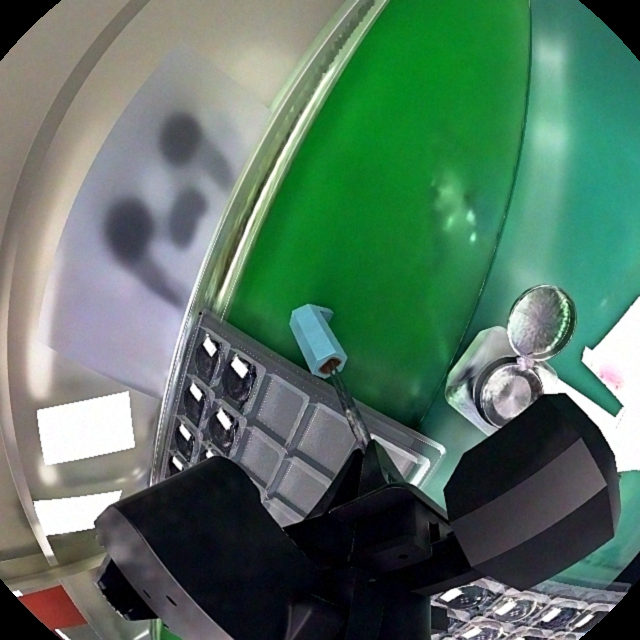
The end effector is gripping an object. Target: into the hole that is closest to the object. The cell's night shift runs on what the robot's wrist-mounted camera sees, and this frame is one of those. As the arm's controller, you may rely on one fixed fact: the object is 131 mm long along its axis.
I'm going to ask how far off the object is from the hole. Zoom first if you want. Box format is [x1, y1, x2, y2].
[280, 300, 380, 400]
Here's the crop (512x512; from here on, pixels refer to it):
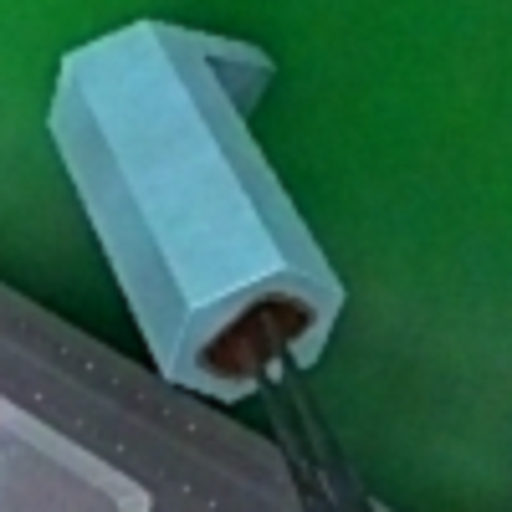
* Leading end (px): (255, 326)
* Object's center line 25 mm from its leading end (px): (324, 479)
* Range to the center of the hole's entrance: 20.1 cm
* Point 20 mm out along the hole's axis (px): (315, 448)
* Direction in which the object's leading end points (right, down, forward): [-0.33, -0.69, 0.65]
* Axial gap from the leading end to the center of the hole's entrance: 1.1 mm
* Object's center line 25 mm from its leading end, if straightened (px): (331, 468)
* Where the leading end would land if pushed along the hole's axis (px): (252, 320)

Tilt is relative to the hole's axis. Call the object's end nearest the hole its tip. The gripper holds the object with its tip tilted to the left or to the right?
The tip is tilted to the right.

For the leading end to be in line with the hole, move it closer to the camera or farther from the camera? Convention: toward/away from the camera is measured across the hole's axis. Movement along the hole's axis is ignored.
Farther

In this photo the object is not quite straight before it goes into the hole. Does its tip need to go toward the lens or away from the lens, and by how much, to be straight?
Away from the lens, 5°

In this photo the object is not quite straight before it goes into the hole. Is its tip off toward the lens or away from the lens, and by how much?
Toward the lens, 5°
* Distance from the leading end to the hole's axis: 4.1 mm
